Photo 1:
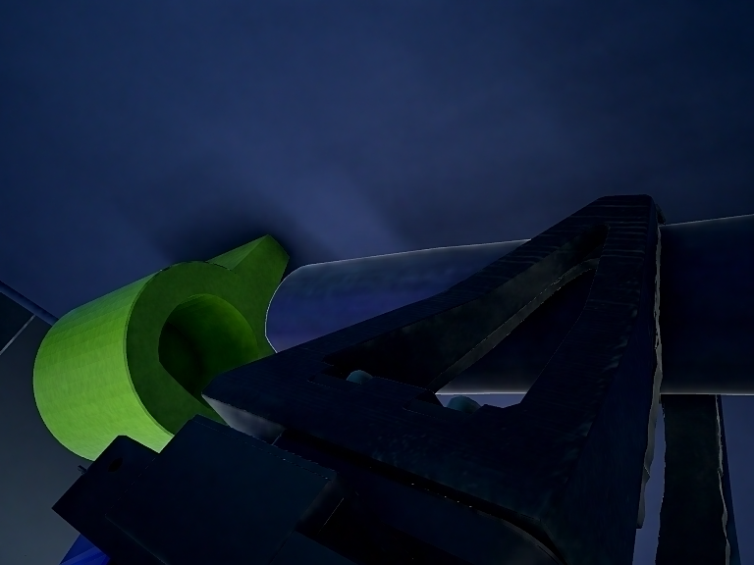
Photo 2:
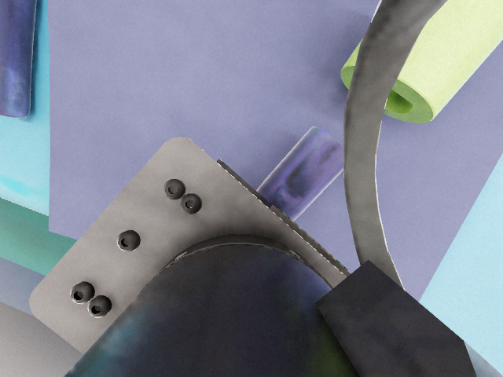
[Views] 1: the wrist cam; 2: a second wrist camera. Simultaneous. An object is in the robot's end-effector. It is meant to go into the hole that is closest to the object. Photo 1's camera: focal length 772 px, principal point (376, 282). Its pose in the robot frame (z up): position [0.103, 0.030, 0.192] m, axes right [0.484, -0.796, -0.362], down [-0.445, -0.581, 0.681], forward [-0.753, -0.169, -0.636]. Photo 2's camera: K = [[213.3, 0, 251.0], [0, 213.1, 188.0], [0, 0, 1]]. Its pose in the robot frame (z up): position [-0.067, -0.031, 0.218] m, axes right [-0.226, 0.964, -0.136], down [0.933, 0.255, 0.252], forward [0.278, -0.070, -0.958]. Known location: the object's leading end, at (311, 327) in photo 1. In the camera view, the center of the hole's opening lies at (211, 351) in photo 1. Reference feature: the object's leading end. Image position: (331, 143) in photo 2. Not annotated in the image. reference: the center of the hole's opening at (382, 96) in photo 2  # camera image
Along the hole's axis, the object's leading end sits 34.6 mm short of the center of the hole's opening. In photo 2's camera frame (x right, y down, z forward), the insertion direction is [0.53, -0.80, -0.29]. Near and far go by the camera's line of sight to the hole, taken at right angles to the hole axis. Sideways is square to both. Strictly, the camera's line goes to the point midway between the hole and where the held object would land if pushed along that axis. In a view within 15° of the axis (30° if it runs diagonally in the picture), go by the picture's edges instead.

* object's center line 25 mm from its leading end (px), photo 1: (381, 324)
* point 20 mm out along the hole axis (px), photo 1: (253, 339)
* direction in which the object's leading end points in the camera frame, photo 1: [-0.75, 0.07, 0.65]
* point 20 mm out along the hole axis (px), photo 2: (358, 127)
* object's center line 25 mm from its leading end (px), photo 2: (304, 172)
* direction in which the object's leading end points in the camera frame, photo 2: [0.65, -0.74, -0.19]
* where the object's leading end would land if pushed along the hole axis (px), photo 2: (369, 92)
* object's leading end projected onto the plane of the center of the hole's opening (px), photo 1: (234, 349)
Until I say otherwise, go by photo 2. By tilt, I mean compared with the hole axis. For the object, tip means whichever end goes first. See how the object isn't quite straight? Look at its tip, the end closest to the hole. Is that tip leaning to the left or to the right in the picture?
Right
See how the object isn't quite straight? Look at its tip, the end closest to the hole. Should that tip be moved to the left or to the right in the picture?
Left
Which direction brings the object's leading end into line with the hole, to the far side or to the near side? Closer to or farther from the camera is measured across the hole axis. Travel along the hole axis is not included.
near side
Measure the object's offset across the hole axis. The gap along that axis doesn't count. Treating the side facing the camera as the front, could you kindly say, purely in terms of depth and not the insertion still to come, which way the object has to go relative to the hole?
Toward the front
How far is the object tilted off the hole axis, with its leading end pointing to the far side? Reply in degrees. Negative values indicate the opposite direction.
7
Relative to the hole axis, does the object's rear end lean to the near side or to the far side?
near side
